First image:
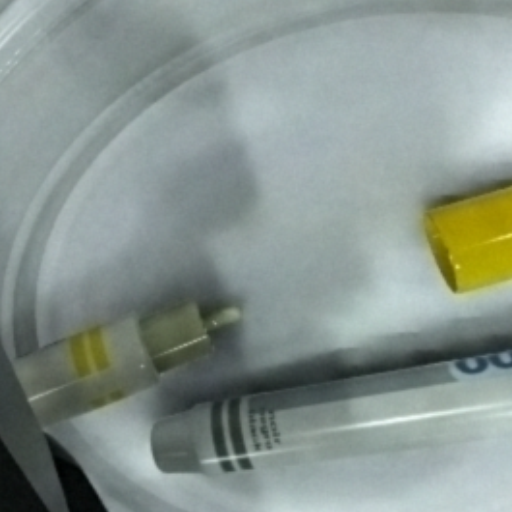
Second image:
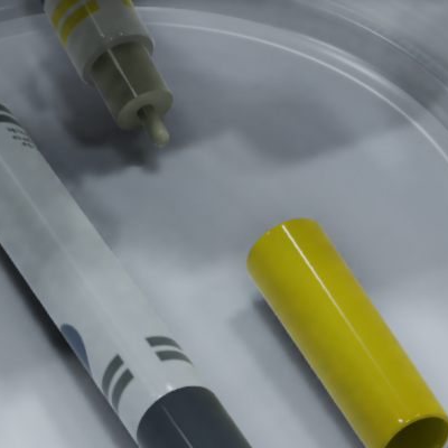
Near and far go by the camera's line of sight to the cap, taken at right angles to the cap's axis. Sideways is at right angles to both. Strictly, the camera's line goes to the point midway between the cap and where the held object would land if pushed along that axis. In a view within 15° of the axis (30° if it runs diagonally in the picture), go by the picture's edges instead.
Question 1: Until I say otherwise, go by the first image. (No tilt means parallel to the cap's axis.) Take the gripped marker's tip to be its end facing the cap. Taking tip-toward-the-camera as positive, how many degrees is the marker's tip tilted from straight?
-7 degrees
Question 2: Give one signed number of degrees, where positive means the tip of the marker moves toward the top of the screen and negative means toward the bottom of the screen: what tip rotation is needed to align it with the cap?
-5
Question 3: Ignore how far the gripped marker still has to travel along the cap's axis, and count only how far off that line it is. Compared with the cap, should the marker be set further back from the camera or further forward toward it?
Further forward
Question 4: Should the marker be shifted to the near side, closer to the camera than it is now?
Yes
